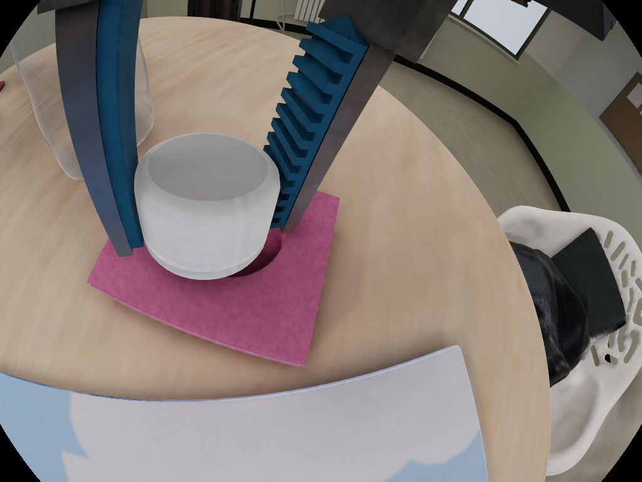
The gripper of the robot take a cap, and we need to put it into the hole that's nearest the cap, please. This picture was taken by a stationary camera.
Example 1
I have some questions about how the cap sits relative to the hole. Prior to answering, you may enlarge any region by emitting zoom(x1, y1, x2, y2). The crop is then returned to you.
zoom(90, 110, 400, 420)
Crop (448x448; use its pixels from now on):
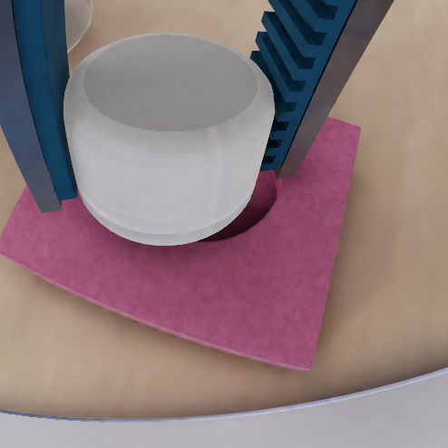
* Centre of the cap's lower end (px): (166, 176)
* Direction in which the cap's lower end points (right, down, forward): [-0.33, 0.65, 0.68]
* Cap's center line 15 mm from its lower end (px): (168, 110)
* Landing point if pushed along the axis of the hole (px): (174, 205)
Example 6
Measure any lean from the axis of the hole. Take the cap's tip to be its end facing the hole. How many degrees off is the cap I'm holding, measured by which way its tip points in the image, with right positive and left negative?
-10°
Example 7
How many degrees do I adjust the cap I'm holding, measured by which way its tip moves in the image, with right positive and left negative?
10°
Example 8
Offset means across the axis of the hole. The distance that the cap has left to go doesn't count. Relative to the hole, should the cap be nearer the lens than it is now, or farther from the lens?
Farther
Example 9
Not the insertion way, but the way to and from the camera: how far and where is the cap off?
8 mm too close to the camera
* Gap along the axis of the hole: 12 mm
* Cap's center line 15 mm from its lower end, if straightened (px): (153, 126)
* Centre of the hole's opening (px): (205, 168)
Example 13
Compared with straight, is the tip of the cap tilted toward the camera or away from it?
The tip is tilted 12° toward the camera.
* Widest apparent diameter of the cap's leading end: 167 px
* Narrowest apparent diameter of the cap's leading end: 128 px
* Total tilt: 15 degrees
